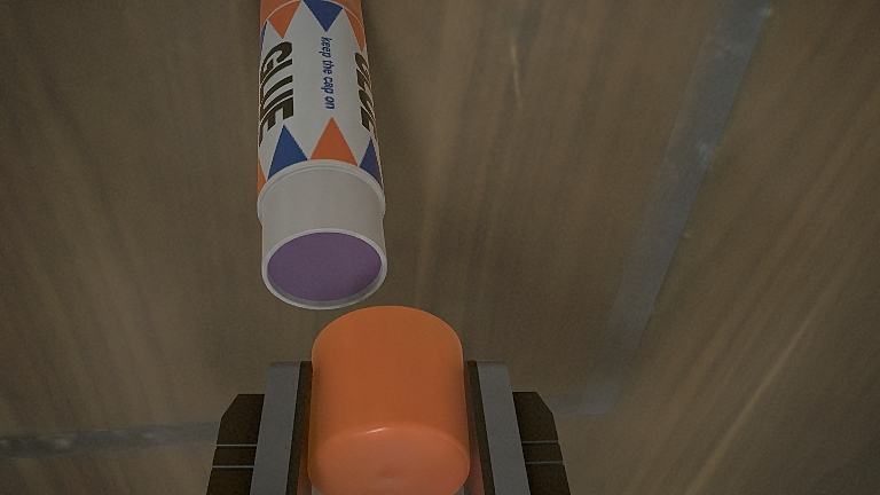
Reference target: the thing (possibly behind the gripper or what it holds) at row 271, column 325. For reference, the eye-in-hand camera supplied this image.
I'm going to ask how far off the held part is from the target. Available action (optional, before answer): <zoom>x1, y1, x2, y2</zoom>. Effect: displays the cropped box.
<zoom>160, 65, 590, 495</zoom>
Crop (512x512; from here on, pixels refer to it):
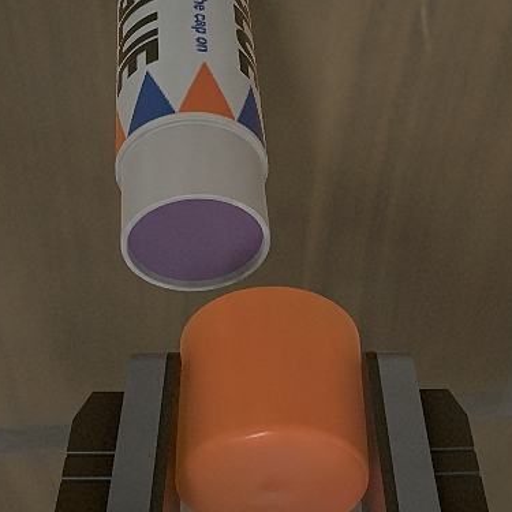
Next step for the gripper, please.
Swing the held part's back end 4 degrees right and 5 degrees away from the camera, pivoting on its leading end. Shift the held part 10.4 mm left and 2.2 mm away from the camera. Then guide it straight on.
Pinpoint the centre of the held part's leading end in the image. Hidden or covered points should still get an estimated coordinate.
(270, 346)
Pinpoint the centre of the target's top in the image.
(196, 246)
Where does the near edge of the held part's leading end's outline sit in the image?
(268, 285)
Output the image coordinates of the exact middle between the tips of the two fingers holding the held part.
(271, 428)
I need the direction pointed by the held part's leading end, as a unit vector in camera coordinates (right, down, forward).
[-0.06, -0.69, 0.72]
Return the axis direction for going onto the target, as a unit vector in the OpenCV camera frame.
[-0.13, -0.74, 0.66]
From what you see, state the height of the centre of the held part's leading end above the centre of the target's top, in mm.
23.0 mm
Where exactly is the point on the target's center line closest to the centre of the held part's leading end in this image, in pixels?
(202, 360)
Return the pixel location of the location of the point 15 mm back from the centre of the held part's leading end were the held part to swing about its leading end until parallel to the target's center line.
(279, 432)
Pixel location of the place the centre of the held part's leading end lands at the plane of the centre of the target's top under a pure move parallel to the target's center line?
(258, 232)
